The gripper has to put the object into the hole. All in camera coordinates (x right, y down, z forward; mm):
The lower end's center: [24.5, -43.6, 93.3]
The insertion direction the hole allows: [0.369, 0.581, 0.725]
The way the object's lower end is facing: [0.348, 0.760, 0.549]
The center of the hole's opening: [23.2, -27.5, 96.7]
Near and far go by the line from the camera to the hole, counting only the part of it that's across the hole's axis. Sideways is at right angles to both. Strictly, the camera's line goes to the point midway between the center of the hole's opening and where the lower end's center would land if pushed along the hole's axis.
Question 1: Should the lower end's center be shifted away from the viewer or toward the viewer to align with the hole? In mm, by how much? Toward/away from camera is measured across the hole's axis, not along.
toward, 10.6 mm

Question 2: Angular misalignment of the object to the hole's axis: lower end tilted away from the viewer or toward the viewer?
toward

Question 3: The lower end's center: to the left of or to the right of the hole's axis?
right
